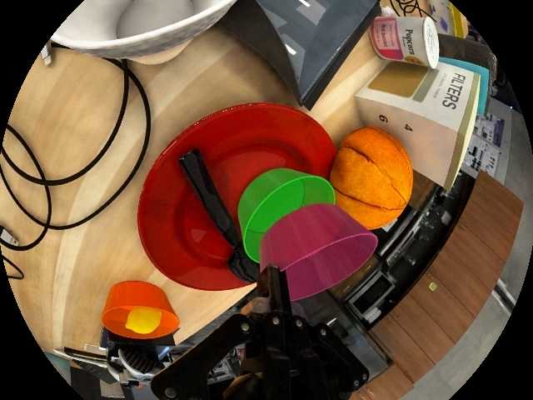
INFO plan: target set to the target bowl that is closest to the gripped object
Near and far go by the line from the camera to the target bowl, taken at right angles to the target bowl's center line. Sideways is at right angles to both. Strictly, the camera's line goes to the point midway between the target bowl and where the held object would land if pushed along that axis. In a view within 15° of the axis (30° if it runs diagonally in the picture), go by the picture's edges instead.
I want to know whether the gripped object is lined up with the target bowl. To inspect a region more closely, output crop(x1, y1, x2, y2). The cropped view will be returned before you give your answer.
crop(220, 140, 380, 300)
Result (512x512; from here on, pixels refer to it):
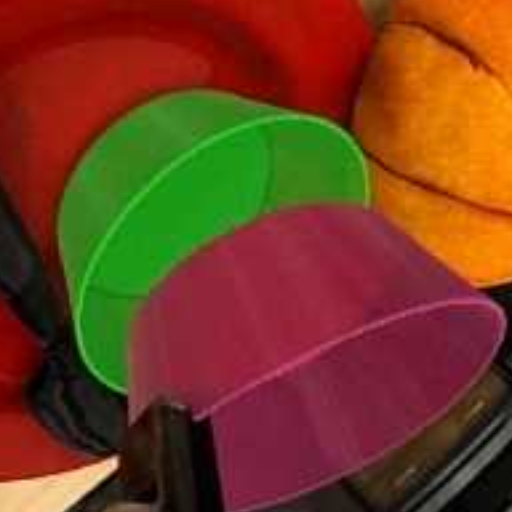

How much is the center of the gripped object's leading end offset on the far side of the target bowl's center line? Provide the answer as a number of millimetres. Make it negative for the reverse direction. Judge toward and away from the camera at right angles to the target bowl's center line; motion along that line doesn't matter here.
1.9

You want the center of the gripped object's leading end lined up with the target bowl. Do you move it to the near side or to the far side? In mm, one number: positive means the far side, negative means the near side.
-1.9

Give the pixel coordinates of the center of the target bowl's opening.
x=239, y=274

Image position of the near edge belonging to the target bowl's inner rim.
x=154, y=184

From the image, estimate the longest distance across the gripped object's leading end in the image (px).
288 px

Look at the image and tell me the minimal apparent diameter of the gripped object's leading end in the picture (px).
148 px

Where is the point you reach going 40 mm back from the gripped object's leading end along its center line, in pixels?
x=319, y=409

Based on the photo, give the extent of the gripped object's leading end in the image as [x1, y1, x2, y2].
[128, 198, 392, 385]

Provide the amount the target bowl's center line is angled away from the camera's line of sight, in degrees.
55 degrees

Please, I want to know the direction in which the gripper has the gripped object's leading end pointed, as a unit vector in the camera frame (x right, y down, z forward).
[-0.27, -0.65, 0.71]

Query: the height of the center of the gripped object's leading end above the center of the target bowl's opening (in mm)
15.8 mm

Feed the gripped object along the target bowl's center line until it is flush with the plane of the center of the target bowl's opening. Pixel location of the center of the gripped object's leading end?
x=240, y=277
